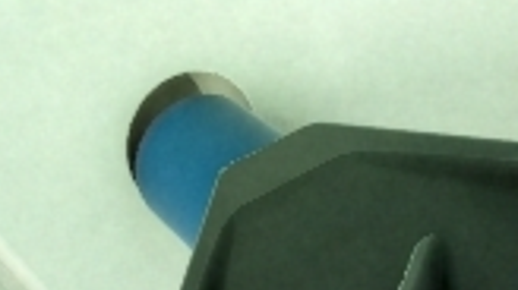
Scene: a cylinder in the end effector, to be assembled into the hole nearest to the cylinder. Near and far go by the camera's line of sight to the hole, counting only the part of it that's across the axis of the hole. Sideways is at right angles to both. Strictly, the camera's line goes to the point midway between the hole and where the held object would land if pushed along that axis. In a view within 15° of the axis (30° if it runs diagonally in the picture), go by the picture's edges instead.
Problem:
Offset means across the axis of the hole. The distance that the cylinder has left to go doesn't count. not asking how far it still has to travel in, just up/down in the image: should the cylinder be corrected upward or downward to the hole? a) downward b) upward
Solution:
b

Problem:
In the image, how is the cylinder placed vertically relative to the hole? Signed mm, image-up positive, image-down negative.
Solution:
-2 mm

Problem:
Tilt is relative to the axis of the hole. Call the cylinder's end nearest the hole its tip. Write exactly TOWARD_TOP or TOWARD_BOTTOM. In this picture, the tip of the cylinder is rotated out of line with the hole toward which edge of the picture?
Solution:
TOWARD_TOP

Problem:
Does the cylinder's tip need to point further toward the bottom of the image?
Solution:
Yes
